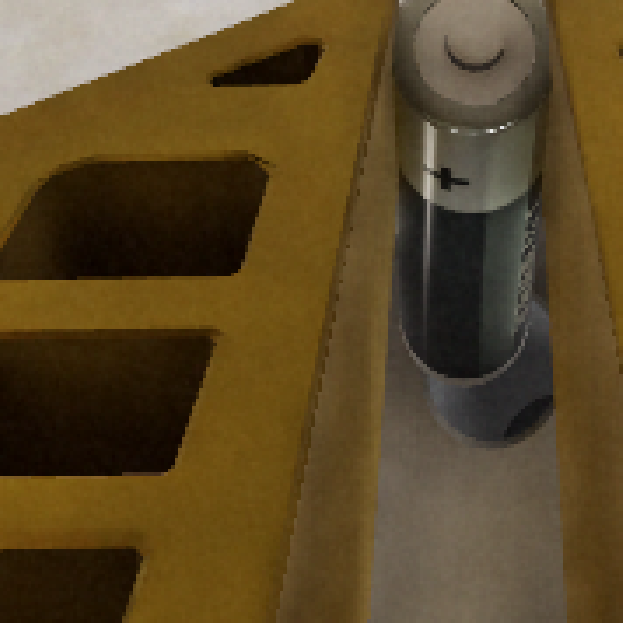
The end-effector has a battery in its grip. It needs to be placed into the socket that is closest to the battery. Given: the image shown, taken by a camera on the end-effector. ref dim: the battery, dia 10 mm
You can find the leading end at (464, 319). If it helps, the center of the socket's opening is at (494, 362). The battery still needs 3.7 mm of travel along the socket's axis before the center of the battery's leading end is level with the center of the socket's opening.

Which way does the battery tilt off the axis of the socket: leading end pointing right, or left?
left

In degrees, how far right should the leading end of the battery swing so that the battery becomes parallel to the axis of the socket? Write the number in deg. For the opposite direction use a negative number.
14

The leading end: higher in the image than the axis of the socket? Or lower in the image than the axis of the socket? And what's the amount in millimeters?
higher, 2.0 mm

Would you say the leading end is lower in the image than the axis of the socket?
no
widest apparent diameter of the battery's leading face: 139 px
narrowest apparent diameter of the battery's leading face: 127 px
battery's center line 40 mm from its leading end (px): (474, 69)
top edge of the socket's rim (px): (494, 289)
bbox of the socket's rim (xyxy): [428, 289, 561, 441]
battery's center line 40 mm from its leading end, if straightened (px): (314, 81)
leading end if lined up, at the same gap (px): (484, 346)
